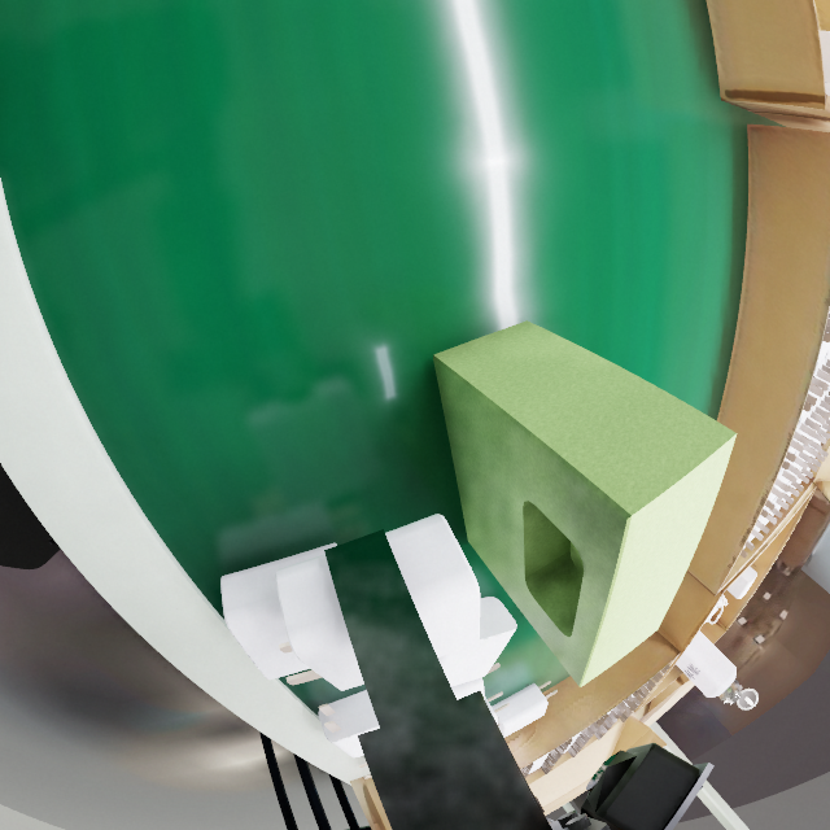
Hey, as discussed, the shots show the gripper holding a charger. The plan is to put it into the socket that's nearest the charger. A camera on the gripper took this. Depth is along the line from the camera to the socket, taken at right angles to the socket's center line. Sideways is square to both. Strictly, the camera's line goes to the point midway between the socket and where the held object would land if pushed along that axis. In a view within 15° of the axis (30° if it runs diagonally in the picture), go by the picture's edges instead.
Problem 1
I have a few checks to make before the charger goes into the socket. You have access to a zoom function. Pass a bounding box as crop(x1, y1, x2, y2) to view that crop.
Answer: crop(240, 270, 740, 770)
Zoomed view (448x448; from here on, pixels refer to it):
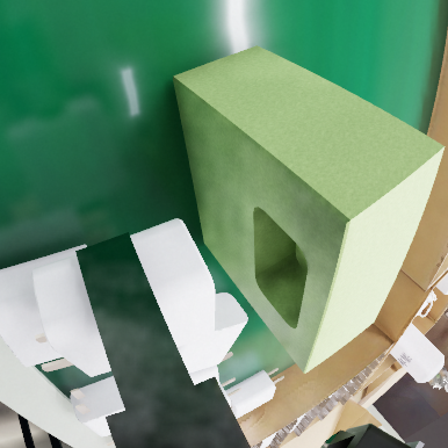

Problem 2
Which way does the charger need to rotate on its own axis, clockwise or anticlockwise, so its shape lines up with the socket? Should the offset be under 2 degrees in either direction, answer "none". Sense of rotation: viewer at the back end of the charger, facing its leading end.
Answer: Anticlockwise

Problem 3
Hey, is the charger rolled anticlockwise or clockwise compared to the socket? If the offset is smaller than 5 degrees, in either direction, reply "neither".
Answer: Clockwise

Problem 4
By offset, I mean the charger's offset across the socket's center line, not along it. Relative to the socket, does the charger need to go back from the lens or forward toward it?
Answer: Forward toward the lens, 4.4 mm.

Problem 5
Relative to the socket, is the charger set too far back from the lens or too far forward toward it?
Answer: Too far back from the lens, 4.4 mm.

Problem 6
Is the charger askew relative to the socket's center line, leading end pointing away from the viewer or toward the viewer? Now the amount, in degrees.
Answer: Toward, 1 degree

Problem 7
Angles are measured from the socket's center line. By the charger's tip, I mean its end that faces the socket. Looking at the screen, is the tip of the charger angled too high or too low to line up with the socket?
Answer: Too low

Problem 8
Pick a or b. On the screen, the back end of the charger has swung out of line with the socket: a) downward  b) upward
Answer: b

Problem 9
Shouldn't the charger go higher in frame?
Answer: No
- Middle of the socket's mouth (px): [277, 273]
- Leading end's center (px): [199, 280]
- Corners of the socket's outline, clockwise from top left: [252, 198], [309, 257], [295, 334], [255, 284]
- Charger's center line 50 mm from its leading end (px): [62, 329]
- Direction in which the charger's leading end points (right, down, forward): [0.93, -0.32, 0.18]
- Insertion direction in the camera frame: [0.90, -0.37, 0.23]
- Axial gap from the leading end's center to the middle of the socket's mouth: 24.4 mm
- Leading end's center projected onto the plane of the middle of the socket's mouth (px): [257, 248]
